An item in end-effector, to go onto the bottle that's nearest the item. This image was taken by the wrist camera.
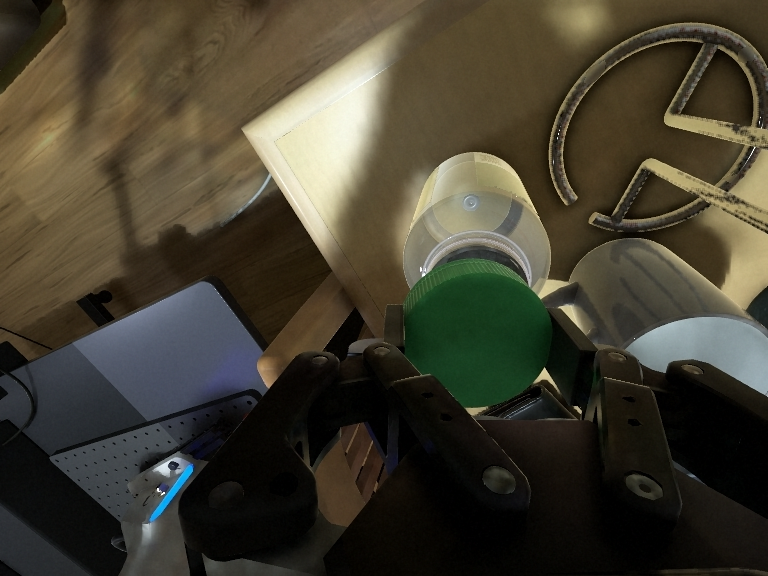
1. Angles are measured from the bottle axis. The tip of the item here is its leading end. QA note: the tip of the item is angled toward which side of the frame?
Left

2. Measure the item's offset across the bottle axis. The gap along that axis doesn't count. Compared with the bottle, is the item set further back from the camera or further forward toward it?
Further back

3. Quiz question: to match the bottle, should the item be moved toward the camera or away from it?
Toward it

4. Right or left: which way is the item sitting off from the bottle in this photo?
left

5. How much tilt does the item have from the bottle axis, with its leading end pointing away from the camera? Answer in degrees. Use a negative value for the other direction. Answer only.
7

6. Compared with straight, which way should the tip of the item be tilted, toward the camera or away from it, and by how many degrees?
Toward the camera, 7°
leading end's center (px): [467, 324]
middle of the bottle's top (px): [475, 292]
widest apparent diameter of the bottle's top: 104 px
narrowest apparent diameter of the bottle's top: 88 px
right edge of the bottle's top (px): [529, 290]
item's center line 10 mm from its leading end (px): [472, 335]
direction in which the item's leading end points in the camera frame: [0.02, -0.35, 0.94]
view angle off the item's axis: 27°
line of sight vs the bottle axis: 29°
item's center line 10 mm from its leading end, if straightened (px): [468, 338]
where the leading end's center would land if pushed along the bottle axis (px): [467, 295]
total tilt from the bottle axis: 12°
